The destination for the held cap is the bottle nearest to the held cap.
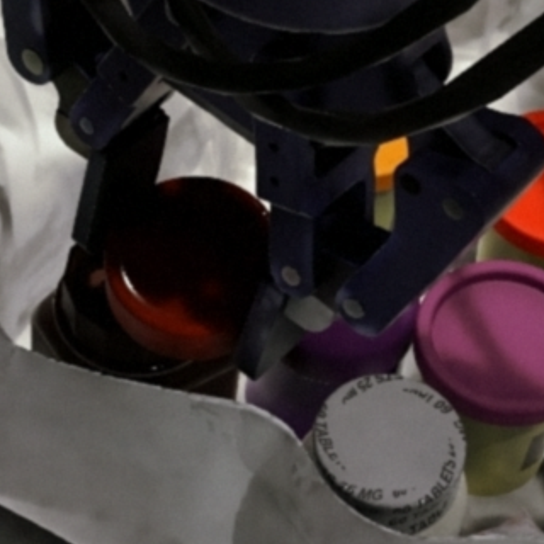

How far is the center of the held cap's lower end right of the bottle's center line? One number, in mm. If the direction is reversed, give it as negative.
13.8
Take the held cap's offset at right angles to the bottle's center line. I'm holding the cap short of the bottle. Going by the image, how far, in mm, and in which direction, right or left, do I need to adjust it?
13.8 mm, left
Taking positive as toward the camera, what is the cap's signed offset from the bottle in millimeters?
+5.1 mm
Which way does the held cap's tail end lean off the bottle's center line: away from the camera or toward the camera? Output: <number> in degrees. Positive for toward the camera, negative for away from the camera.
10
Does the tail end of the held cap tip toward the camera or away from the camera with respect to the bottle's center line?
Toward
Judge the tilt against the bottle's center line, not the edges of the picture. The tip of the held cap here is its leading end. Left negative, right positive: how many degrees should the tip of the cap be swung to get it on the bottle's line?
-4°
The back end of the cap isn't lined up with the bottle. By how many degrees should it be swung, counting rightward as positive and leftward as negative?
+4°
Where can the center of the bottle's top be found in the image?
(139, 275)
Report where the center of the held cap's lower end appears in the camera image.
(195, 279)
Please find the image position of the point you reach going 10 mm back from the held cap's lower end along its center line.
(194, 260)
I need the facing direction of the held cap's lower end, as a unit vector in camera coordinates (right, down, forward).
[-0.01, 0.50, 0.87]
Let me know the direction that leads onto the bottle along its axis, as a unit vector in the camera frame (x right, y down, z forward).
[-0.08, 0.63, 0.77]
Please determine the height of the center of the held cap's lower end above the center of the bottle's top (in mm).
7.1 mm
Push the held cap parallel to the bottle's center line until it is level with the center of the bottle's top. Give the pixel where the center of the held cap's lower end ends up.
(193, 296)
